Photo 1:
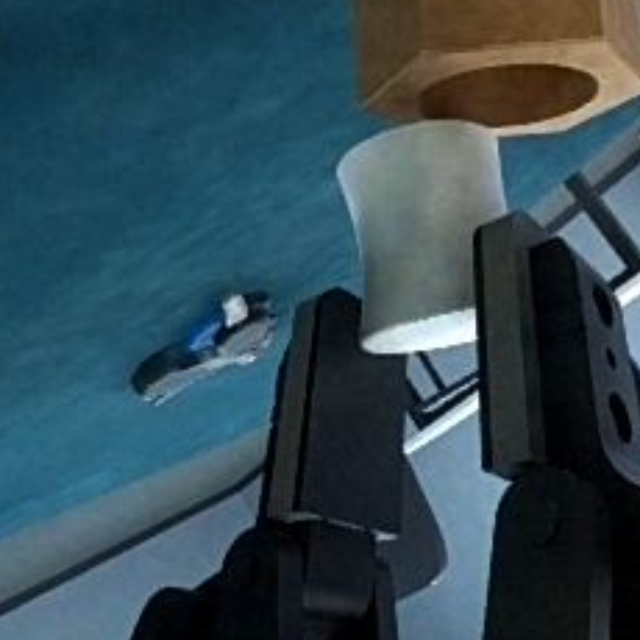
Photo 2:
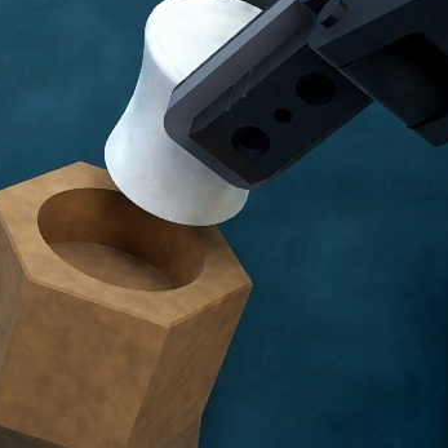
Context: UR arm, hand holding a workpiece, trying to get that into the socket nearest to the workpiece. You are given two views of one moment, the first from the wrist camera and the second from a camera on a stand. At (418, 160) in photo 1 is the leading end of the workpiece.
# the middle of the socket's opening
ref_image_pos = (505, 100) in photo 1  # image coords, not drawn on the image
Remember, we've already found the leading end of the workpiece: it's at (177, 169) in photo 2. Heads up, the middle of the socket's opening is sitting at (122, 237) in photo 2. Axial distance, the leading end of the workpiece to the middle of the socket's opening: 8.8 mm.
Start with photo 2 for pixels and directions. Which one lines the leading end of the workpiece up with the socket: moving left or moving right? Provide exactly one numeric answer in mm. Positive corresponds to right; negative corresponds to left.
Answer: -5.4
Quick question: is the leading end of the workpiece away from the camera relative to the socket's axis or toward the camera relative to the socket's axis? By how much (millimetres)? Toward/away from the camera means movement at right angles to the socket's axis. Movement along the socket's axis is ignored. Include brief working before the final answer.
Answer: Photo 2: leading end at (177, 169), socket at (122, 237)
Photo 1: leading end at (418, 160), socket at (505, 100)
Let g be the gap along the axis, d the offset away from photo 2's camera, and s the offset to the right in photo 2
s ≈ 5.4 mm
In photo 2 it looks 15.4 mm out along the axis: 0.85 g + 0.53 d - 0.01 s = 15.4
In photo 1 it looks -16.0 mm across the axis (right is positive): -0.91 d - 0.42 s = -16.0
Solving: g = 8.8 mm, d = 15.1 mm
Final answer: Away, 15.1 mm
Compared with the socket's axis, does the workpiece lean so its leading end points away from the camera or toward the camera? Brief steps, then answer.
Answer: If it were straight, the workpiece would be seen about 61° from end-on
It's seen about 49° from end-on
Its rear end leans 61 - 49 = 12° toward the camera, so its leading end points away from the camera
Final answer: Away
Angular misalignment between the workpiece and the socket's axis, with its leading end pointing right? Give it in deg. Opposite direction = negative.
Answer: -4
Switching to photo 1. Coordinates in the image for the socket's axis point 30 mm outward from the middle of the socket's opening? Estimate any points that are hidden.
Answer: (519, 273)
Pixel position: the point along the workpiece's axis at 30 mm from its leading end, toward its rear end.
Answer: (454, 326)
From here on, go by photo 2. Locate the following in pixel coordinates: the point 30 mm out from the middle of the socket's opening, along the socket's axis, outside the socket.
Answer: (170, 98)
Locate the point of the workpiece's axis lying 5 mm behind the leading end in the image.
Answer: (185, 150)
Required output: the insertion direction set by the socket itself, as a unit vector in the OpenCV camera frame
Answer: [-0.32, 0.81, 0.49]
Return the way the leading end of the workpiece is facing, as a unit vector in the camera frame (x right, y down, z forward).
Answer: [-0.35, 0.67, 0.65]
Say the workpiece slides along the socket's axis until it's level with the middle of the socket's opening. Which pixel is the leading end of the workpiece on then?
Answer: (163, 207)
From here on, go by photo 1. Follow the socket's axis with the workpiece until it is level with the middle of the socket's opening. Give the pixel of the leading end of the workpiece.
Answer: (415, 112)
